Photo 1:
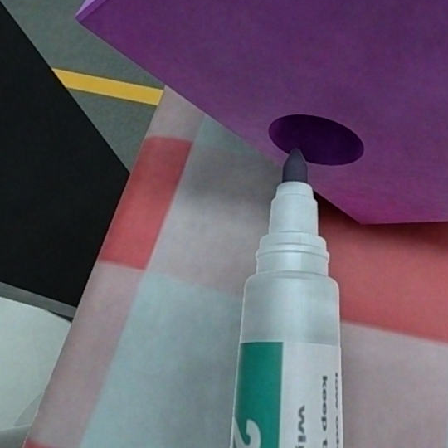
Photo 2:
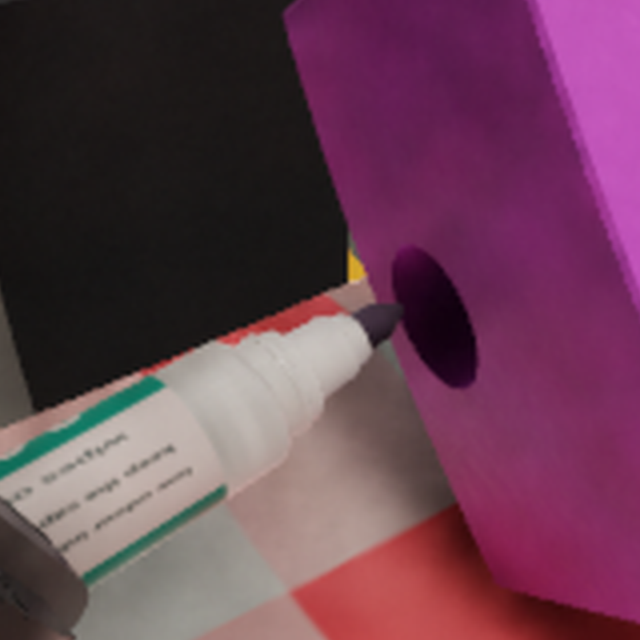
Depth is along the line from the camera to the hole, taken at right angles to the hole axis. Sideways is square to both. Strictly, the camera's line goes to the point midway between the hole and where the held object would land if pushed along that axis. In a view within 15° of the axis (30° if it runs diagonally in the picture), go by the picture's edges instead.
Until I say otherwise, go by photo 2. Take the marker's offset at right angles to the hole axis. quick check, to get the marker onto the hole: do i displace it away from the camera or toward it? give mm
toward the camera, 2 mm

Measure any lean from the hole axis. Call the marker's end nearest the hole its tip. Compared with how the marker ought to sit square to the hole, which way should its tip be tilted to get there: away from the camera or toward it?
Toward it

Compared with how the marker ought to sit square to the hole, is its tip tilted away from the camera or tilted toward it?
Away from the camera

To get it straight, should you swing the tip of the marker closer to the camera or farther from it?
closer

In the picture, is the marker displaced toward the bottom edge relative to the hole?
No

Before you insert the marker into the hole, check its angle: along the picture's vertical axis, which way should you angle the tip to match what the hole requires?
Down

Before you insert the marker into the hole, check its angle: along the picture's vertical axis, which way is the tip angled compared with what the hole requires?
Up
